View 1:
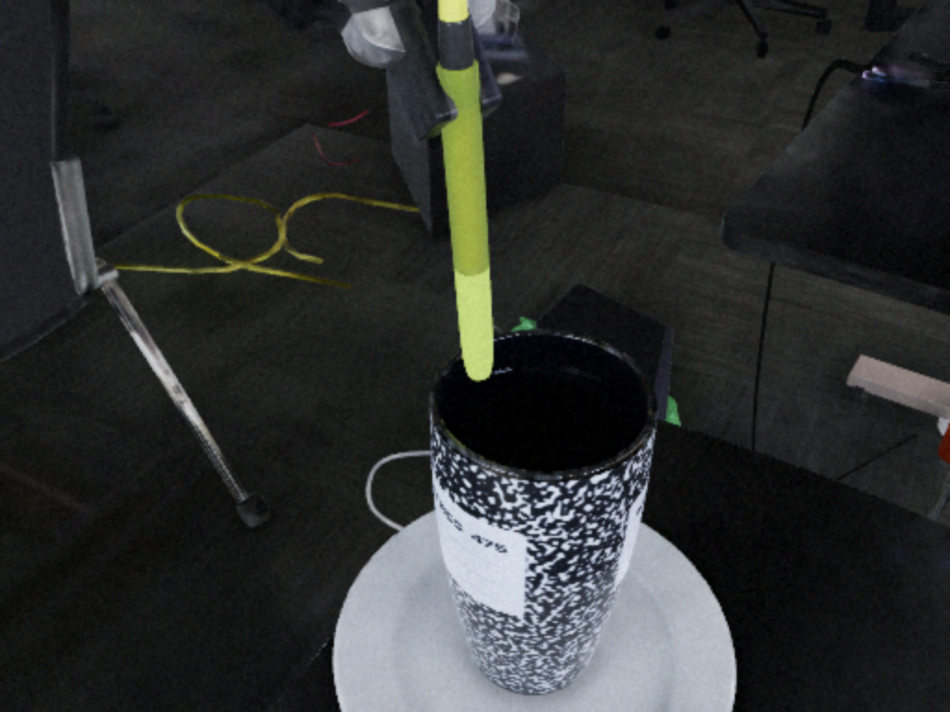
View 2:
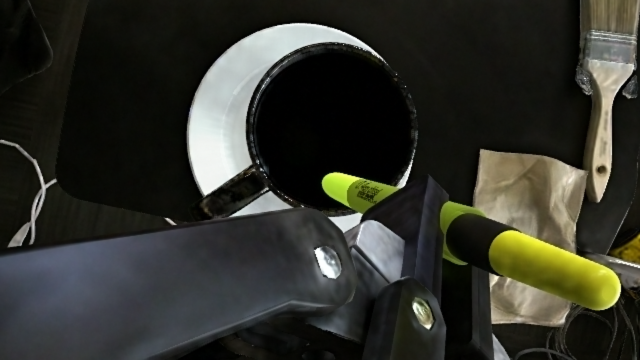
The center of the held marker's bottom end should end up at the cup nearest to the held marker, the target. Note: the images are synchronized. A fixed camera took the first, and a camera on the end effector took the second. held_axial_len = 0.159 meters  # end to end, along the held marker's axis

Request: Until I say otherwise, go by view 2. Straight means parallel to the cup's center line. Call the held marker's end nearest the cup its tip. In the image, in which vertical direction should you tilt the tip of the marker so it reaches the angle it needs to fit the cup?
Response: Down
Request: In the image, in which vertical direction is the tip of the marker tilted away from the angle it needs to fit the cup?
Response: Up
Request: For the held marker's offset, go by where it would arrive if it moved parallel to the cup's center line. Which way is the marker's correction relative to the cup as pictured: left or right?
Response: Right
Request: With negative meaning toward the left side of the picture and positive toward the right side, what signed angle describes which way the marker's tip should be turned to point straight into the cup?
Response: +4°
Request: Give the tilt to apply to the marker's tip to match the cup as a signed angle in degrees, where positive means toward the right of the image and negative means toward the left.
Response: +4°
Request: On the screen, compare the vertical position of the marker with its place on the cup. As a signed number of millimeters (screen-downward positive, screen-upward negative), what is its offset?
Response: +26 mm
